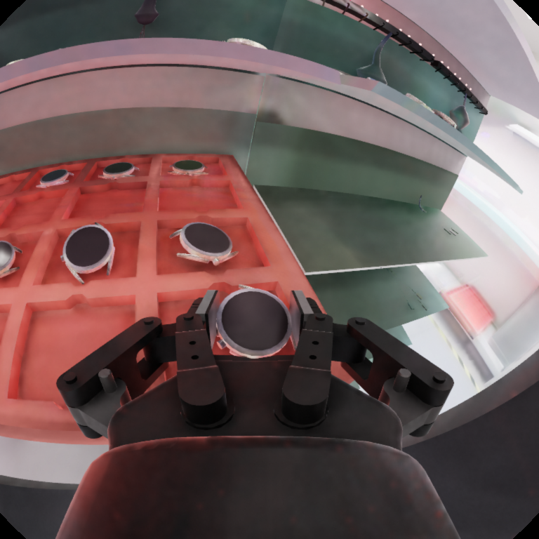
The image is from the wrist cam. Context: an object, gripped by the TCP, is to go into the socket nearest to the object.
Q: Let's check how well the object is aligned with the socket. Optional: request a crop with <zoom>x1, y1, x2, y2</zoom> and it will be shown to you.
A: <zoom>70, 209, 400, 539</zoom>
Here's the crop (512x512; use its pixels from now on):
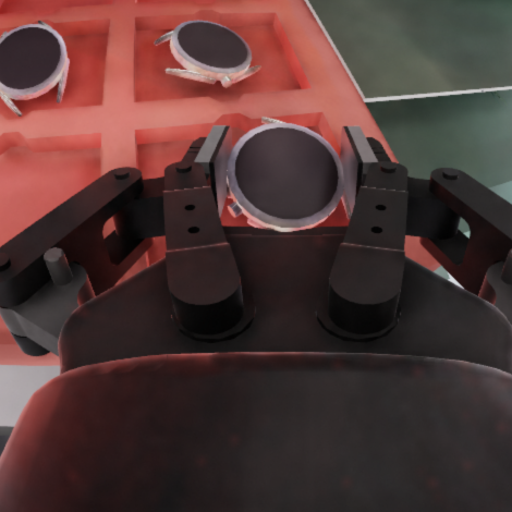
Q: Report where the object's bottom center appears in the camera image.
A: [283, 182]
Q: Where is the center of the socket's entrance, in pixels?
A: [251, 187]
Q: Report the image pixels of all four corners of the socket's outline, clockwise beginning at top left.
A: [133, 122], [320, 105], [388, 250], [151, 301]
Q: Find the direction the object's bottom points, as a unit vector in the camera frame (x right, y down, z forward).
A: [-0.22, 0.63, 0.74]
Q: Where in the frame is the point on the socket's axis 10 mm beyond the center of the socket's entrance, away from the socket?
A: [253, 173]
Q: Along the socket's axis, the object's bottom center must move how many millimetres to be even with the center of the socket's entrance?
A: 4.0 mm
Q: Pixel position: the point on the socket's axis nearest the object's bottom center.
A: [252, 181]
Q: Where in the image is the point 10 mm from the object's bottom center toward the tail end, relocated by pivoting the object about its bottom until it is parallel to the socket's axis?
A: [287, 168]
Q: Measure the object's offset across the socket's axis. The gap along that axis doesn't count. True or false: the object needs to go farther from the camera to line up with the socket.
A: False
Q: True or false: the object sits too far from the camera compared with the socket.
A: True
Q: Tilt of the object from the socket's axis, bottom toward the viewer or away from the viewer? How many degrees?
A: away, 6°
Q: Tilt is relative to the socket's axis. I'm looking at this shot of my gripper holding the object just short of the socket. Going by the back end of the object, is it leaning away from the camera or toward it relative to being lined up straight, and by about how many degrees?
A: Toward the camera, 6°
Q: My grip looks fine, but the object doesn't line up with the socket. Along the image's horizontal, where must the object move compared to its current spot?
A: To the left of it.
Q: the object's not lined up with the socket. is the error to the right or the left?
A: to the right
